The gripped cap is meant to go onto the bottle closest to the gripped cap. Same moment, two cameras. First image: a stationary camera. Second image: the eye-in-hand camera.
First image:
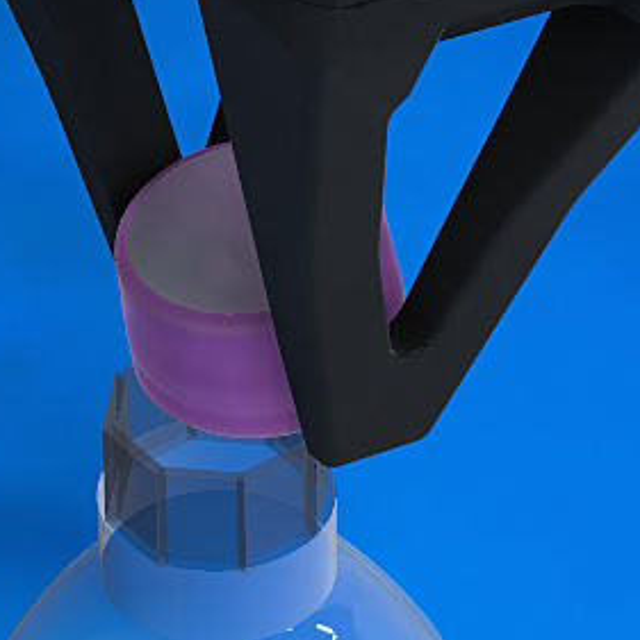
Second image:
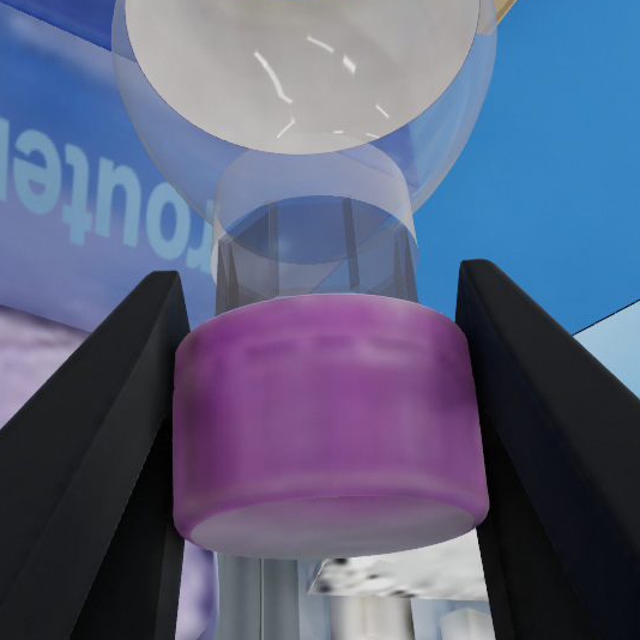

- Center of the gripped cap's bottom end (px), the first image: (271, 338)
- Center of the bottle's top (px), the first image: (214, 409)
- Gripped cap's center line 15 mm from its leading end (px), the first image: (250, 240)
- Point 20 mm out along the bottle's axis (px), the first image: (211, 265)
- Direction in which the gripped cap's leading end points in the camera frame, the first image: [0.11, 0.67, 0.73]
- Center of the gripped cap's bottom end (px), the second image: (320, 357)
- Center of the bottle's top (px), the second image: (319, 347)
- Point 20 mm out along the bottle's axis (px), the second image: (329, 520)
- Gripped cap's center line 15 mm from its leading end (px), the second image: (330, 509)
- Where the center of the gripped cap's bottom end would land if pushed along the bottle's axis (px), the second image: (317, 308)
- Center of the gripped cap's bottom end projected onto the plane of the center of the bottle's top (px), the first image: (271, 382)
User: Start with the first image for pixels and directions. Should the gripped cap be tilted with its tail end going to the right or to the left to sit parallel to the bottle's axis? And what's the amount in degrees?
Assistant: Right, 8°
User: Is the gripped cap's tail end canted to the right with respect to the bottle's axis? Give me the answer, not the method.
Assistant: No
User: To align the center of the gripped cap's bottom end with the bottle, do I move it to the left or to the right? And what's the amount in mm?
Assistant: Left, 6.2 mm
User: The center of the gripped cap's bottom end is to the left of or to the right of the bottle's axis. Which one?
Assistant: Right
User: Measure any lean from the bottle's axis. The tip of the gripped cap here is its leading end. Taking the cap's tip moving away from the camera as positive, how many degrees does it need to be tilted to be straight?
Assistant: -6°
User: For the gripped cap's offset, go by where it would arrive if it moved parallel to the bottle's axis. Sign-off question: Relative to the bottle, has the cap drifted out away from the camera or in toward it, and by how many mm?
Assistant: Out away from the camera, 4.4 mm
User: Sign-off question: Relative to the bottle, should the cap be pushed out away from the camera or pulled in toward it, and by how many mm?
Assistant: In toward the camera, 4.4 mm
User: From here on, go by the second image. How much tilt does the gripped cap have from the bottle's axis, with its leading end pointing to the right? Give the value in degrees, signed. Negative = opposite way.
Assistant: 0
